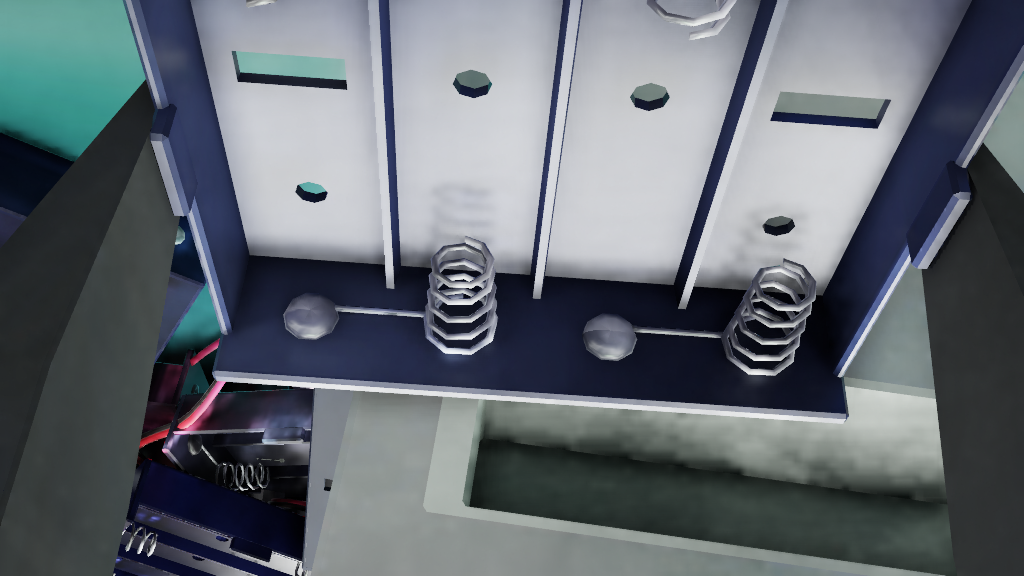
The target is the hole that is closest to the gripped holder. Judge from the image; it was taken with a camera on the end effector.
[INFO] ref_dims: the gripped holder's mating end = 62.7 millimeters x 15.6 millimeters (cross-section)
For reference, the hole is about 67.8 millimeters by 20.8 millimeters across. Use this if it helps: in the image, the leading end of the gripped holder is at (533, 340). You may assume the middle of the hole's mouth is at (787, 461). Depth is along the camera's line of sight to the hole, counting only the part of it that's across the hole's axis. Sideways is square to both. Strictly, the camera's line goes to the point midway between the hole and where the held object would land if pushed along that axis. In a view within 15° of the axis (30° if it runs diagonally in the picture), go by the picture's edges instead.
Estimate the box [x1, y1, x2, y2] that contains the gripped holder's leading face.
[214, 258, 843, 428]
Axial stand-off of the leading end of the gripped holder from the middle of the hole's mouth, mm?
9.9 mm
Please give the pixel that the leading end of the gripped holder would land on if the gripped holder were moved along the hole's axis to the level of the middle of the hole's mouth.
(526, 386)
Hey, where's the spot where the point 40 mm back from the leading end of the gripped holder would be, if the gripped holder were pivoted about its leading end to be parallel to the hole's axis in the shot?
(576, 59)
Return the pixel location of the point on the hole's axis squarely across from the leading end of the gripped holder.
(813, 419)
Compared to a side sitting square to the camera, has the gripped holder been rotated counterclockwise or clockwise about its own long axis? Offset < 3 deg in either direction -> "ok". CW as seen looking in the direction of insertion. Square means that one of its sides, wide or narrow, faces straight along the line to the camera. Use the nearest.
Counterclockwise
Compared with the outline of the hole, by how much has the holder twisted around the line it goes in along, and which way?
Anticlockwise, 4°.
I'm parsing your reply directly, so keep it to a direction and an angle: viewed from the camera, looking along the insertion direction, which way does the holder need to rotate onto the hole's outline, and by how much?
clockwise 4°
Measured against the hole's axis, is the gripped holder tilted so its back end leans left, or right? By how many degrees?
Left, 1 deg
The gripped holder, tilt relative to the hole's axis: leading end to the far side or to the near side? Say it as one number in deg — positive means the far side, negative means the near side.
-1
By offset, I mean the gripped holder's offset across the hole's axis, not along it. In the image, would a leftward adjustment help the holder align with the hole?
No
